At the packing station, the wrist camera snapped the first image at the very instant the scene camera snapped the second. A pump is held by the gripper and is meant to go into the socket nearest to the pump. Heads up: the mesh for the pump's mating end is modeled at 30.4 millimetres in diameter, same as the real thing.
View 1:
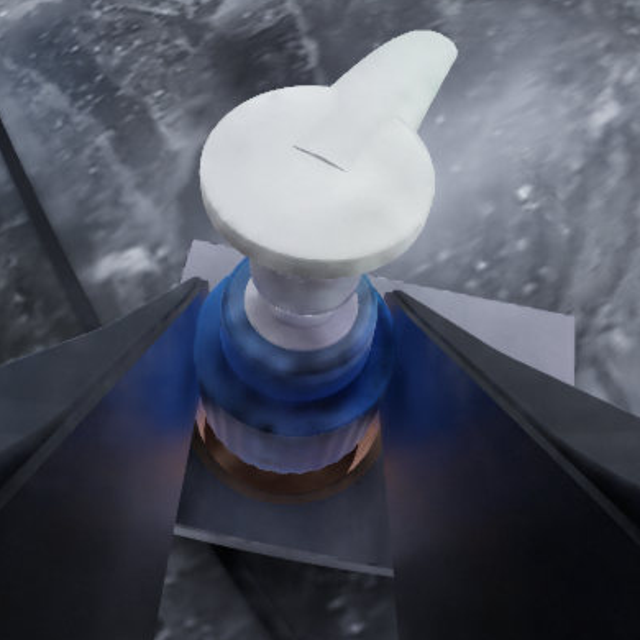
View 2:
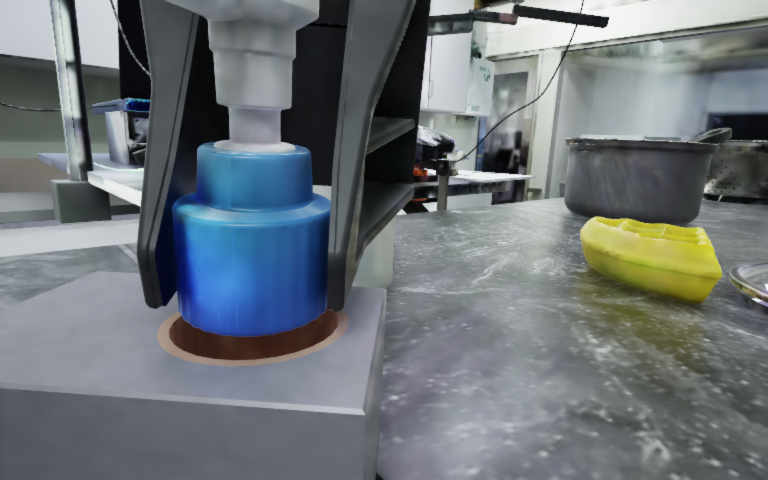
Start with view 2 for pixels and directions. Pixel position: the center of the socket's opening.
(258, 321)
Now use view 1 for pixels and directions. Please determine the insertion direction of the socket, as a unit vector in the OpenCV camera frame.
[-0.06, 0.48, 0.87]
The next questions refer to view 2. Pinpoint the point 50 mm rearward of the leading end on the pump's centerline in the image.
(251, 39)
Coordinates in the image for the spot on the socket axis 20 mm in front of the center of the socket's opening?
(256, 228)
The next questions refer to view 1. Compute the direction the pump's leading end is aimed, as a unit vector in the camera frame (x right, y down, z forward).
[-0.04, 0.57, 0.82]
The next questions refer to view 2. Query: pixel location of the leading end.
(258, 300)
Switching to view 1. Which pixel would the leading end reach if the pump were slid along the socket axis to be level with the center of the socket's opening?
(288, 398)
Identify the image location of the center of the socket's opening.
(289, 400)
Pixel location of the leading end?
(290, 391)
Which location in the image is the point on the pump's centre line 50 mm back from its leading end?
(314, 207)
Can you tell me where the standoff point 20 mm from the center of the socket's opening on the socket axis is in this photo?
(297, 364)
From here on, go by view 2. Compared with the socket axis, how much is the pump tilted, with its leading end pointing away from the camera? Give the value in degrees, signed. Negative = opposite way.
6.1
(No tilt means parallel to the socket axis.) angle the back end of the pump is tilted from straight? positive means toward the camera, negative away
+6.1°
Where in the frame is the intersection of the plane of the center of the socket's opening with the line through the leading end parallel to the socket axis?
(259, 321)
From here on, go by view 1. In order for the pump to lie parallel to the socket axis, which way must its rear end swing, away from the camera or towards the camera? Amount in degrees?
towards, 5.7°
